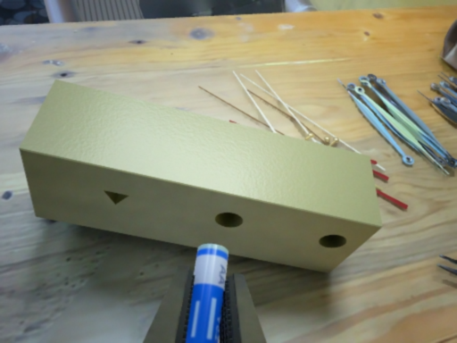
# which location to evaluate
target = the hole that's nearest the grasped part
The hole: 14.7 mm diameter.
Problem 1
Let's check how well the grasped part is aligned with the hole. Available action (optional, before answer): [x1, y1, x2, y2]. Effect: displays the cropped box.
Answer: [70, 93, 320, 343]
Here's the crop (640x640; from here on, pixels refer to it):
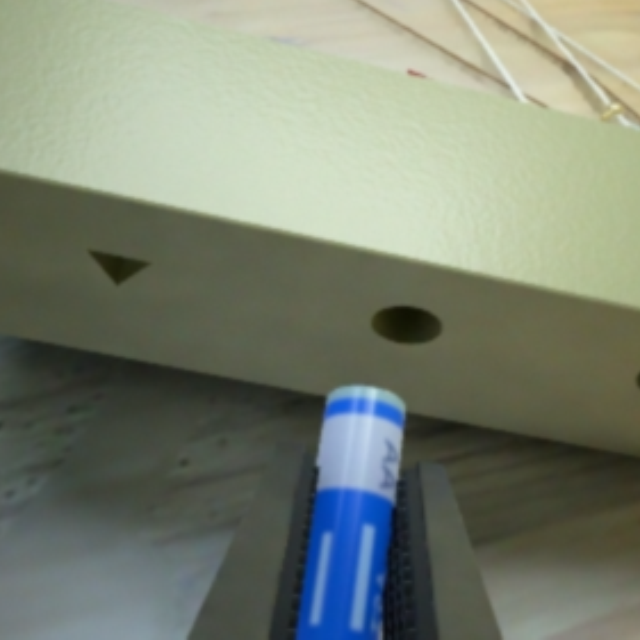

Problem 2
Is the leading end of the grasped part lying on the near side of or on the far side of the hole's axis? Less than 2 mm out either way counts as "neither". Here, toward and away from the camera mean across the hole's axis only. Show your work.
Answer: Leading end at (366, 400), hole at (406, 325)
Gap along the axis ≈ 26.0 mm
Pushed straight in, it lands at (380, 278)
Its miss has a component of 44.0 px to the near side
Scale that way ≈ 2.71 px/mm
Offset = 44.0 / 2.71 = 16.2 mm
Answer: Near side

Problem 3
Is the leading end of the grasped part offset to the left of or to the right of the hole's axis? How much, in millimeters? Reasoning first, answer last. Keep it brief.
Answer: Leading end at (366, 400), hole at (406, 325)
Gap along the axis ≈ 26.0 mm
Pushed straight in, it lands at (380, 278)
Its miss has a component of 30.8 px left
Scale that way ≈ 5.02 px/mm
Offset = 30.8 / 5.02 = 6.1 mm
Answer: Left, 6.1 mm

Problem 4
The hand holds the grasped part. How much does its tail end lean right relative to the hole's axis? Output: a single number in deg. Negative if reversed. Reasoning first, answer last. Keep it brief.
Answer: Leading end at (366, 400)
30 mm back along its center line: (343, 575)
If it were straight, that would be at (347, 571)
The difference has a component of 4.3 px left
At about 6.24 px/mm, that's 4.3 / 6.24 = 0.7 mm
Its tail end leans asin(0.7 / 30) = 1° that way, so its leading end points right
Answer: -1
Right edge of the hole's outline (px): (442, 329)
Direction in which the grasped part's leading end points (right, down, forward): [0.11, -0.82, 0.56]
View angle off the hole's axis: 59°
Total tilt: 4°
